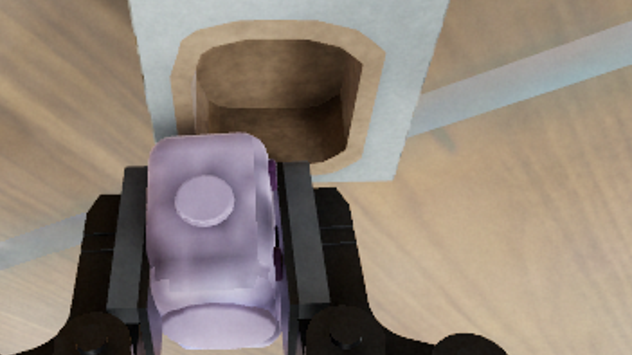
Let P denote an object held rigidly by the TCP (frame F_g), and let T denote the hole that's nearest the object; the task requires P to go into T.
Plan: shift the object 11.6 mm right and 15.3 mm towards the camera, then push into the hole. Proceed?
Yes. It's already straight, so go ahead.
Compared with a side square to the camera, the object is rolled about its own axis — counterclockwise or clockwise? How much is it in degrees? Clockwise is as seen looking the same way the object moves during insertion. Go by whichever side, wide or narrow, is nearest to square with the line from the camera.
Counterclockwise, 7 deg
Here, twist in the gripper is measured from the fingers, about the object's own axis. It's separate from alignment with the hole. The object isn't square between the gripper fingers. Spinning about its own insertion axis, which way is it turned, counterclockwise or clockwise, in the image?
counterclockwise
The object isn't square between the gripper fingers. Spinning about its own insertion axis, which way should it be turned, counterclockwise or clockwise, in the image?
clockwise
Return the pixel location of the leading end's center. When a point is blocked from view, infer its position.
[215, 172]
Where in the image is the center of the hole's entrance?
[273, 109]
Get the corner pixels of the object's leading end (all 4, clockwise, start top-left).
[152, 132], [257, 123], [270, 206], [180, 213]
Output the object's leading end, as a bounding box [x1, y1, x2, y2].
[152, 123, 270, 213]
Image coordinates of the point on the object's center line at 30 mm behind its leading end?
[217, 309]
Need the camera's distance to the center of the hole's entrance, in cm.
14.8 cm
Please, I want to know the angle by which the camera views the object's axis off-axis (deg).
57 deg
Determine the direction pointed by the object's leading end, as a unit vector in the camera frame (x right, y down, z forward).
[-0.01, -0.87, 0.50]
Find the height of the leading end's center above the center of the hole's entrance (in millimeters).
4.0 mm
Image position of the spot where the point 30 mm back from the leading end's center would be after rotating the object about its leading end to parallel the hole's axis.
[216, 311]
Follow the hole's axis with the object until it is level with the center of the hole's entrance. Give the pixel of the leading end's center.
[215, 155]
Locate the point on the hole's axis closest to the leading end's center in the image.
[274, 127]
